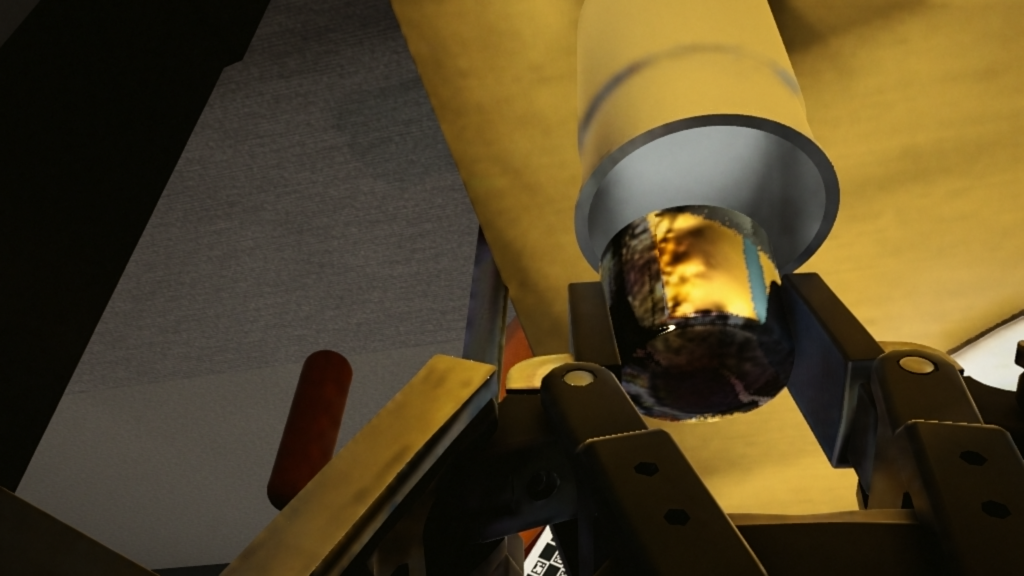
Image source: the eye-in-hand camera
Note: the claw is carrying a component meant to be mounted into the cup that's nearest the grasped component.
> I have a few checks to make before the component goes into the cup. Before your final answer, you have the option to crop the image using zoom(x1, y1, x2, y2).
zoom(440, 0, 910, 470)
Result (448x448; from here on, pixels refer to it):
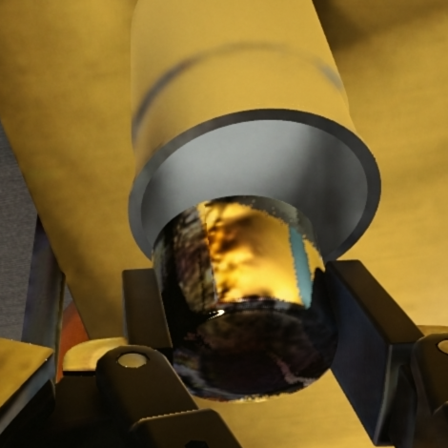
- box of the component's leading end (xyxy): [151, 191, 316, 301]
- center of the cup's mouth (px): (251, 207)
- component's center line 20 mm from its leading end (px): (242, 319)
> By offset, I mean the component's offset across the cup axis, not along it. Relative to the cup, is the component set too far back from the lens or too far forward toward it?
Too far back from the lens, 4 mm.
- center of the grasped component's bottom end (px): (232, 250)
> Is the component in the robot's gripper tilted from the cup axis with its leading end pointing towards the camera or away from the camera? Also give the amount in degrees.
1° towards
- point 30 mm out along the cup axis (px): (268, 305)
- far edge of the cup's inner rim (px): (261, 278)
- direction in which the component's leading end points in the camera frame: [0.04, -0.76, 0.65]
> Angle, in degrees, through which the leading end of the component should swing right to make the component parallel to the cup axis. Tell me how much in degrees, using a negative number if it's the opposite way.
-1
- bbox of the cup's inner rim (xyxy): [140, 117, 364, 279]
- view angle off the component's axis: 49°
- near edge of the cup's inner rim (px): (238, 119)
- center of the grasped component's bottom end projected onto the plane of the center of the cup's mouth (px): (228, 222)
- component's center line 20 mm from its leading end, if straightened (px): (242, 318)
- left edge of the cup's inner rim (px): (142, 225)
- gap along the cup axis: 9 mm
